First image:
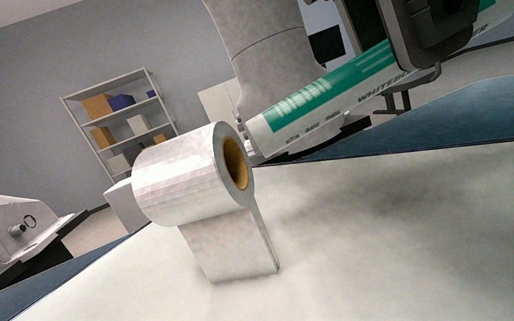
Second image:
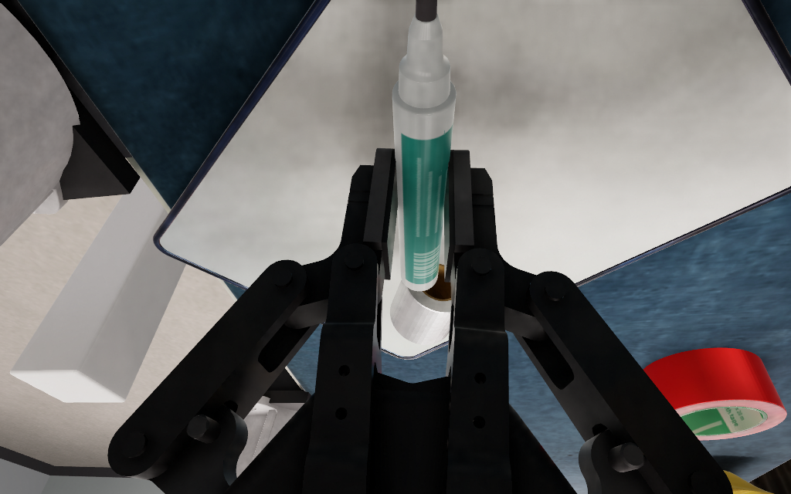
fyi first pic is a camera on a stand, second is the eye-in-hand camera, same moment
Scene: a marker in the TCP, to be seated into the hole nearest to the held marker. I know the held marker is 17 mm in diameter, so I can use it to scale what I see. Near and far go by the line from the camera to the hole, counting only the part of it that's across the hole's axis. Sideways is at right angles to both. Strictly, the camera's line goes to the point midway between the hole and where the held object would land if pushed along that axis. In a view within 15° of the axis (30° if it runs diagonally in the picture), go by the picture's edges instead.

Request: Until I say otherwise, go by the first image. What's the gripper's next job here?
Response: Tilt the marker's tail end 12° down in the image and 12° closer to the camera, pivoting on its leading end. Move the marker 6.0 mm down in the image and 10.5 mm closer to the camera. Then slide it straight in.
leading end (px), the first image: x=255, y=140
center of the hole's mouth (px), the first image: x=236, y=163
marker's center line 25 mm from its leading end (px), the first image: x=308, y=109
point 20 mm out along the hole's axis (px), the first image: x=287, y=146
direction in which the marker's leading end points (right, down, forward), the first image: [-0.86, 0.50, 0.08]
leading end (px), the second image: x=419, y=274
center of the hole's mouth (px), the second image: x=439, y=281
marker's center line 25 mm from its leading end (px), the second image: x=420, y=246
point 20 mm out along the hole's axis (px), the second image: x=452, y=256
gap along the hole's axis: 7.1 mm
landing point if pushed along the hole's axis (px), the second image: x=415, y=283
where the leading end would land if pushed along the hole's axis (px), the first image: x=240, y=145
